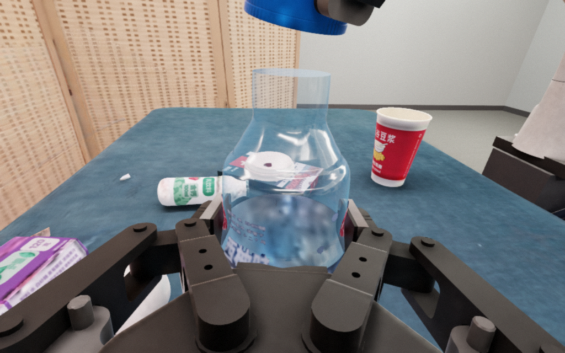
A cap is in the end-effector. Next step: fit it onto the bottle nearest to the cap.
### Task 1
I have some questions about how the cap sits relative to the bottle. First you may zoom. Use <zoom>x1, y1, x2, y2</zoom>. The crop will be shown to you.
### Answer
<zoom>210, 0, 360, 150</zoom>
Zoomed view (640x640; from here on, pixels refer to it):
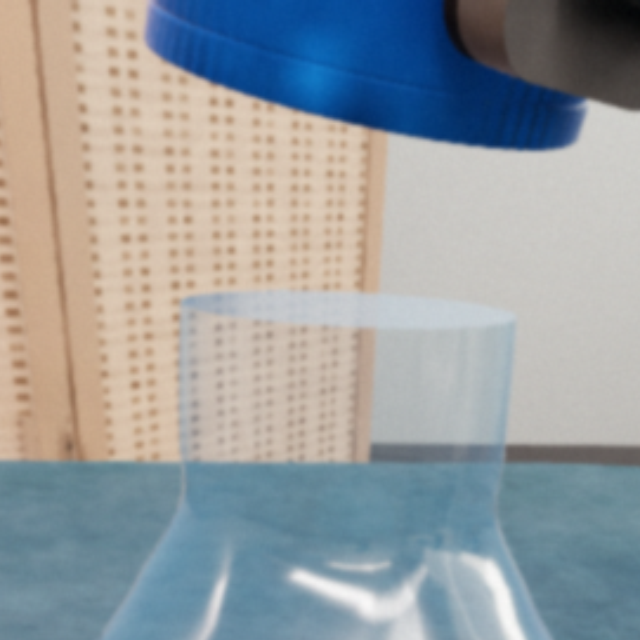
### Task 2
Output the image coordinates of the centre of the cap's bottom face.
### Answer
[364, 86]
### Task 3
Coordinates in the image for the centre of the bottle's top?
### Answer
[348, 305]
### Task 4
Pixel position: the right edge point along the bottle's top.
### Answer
[518, 312]
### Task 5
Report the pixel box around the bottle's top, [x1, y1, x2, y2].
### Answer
[180, 288, 518, 328]
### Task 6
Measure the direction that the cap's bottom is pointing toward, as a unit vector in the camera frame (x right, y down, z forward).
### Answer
[-0.19, 0.76, 0.62]
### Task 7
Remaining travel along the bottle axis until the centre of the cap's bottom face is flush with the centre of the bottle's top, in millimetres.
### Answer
19.0 mm
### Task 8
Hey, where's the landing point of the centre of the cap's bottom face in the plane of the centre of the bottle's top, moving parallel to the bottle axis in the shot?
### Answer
[353, 305]
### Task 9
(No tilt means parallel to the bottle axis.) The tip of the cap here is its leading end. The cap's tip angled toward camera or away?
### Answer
away
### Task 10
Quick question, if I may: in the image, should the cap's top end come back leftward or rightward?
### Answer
It should come back 9.2° leftward.
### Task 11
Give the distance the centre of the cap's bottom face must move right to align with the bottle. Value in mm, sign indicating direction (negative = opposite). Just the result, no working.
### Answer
-0.5
